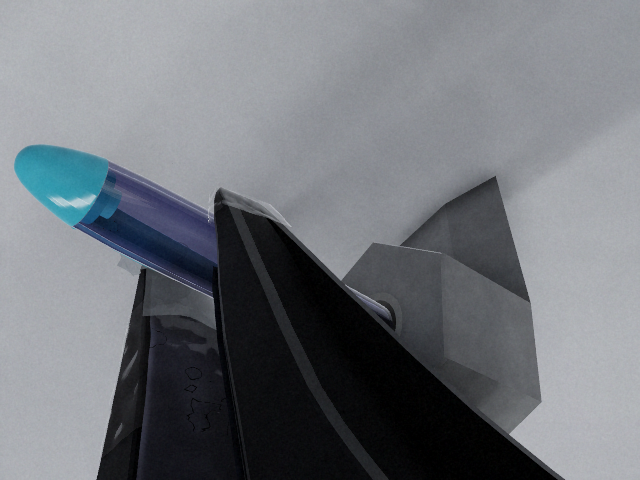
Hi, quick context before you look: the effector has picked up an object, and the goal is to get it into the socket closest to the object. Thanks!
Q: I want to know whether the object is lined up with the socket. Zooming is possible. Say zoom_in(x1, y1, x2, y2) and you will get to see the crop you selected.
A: zoom_in(290, 270, 450, 430)
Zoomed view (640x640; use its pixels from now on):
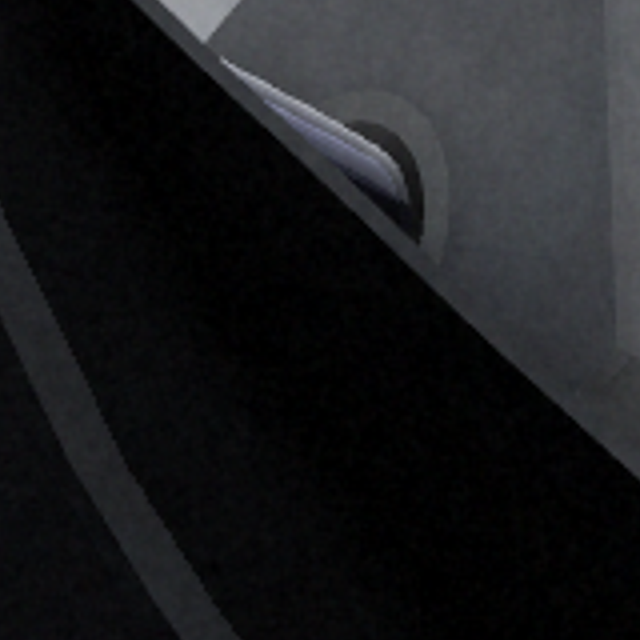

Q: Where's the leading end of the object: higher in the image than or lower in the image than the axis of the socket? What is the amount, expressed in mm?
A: 0.7 mm lower

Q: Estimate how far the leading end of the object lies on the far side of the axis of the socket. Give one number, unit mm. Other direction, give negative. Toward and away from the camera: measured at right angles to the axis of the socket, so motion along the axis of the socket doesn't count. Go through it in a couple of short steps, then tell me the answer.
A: Leading end at (314, 261), socket at (324, 249)
Gap along the axis ≈ 3.3 mm
Pushed straight in, it lands at (366, 285)
Its miss has a component of 52.5 px nearer to the camera
Scale that way ≈ 13.84 px/mm
Offset = 52.5 / 13.84 = 3.8 mm
Answer: -3.8

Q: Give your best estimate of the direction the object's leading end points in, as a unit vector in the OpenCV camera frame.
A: [0.73, 0.43, 0.54]

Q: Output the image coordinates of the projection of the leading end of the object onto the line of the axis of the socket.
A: (273, 226)

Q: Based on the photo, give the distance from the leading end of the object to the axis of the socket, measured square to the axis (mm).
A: 3.9
